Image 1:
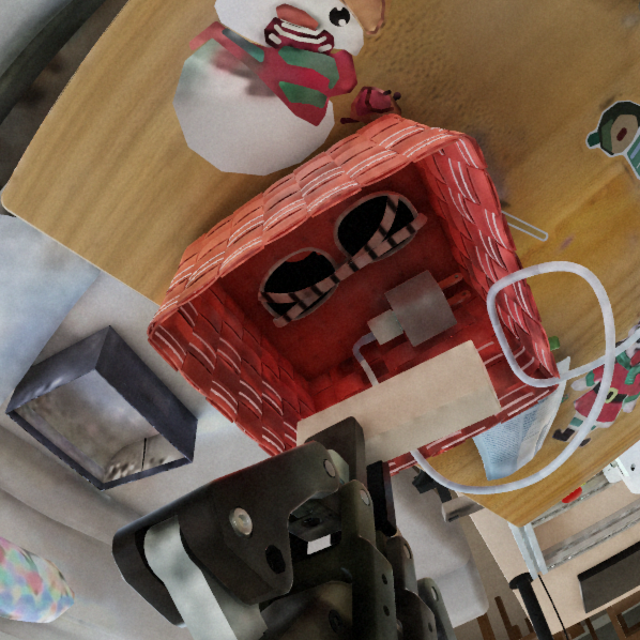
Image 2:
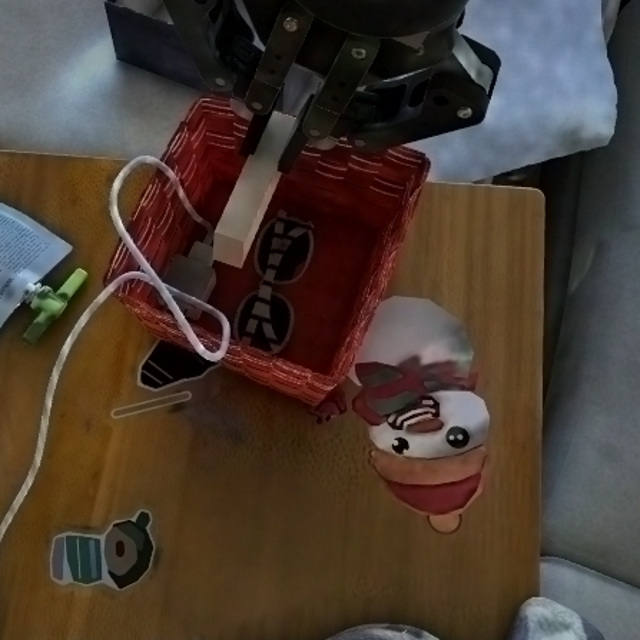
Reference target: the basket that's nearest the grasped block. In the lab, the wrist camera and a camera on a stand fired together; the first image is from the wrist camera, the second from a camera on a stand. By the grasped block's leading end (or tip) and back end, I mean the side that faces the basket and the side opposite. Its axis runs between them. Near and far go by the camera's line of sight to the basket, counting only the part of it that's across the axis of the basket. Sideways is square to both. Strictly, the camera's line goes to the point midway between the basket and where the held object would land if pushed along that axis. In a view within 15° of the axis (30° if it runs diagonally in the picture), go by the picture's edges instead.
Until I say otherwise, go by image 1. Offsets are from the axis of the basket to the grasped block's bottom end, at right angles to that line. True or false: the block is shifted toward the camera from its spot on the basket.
False

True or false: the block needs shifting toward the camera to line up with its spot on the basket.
True

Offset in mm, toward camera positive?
-8.7 mm

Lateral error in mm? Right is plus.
-2.7 mm

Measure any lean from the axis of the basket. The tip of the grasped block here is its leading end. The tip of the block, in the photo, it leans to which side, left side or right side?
right

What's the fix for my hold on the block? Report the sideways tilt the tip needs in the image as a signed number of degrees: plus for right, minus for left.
-7.6°
